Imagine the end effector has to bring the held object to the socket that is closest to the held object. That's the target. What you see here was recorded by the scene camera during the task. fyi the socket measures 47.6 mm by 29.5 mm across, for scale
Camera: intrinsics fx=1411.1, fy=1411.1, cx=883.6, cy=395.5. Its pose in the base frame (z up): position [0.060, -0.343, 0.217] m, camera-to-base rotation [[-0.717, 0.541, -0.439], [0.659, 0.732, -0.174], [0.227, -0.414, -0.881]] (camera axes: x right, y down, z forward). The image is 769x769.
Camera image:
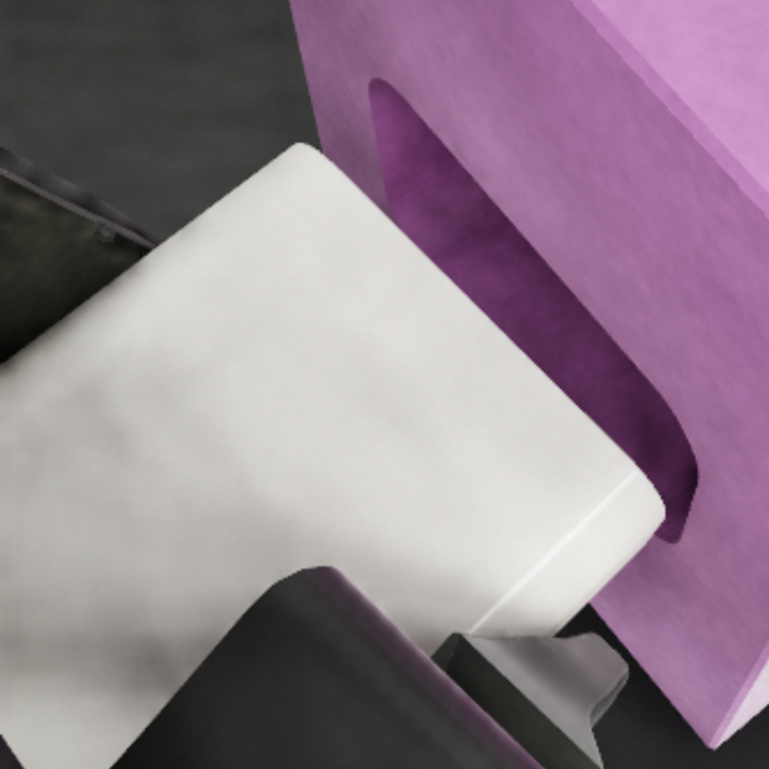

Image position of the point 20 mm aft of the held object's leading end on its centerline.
[308, 506]

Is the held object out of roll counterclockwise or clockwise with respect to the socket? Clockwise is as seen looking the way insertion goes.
clockwise

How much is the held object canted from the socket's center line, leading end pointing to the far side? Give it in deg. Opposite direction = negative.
-2

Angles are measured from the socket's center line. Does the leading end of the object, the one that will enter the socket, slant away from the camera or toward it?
toward

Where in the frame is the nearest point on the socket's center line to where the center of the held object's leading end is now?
[480, 352]

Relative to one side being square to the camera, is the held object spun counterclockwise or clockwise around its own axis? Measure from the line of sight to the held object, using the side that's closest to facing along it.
counterclockwise

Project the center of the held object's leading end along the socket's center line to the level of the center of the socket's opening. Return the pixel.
[529, 327]

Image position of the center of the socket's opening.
[528, 322]

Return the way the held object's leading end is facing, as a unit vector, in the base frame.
[-0.99, -0.12, 0.09]

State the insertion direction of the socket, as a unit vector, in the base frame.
[-1.00, 0.00, 0.00]

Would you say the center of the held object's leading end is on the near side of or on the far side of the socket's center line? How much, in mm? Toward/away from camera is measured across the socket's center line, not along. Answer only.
far side, 1 mm

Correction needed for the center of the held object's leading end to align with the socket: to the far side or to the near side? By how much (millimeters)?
near side, 1 mm

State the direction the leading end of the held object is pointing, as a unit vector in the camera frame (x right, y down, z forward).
[0.65, -0.66, 0.38]

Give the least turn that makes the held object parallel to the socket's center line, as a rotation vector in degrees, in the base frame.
[0, -5, -7]

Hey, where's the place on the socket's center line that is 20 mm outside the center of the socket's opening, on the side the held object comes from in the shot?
[339, 440]

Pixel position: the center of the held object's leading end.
[481, 357]

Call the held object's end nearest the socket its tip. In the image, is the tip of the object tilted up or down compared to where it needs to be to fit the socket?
up

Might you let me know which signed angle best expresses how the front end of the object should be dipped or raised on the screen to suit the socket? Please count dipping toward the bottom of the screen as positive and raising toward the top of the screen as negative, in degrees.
+8°
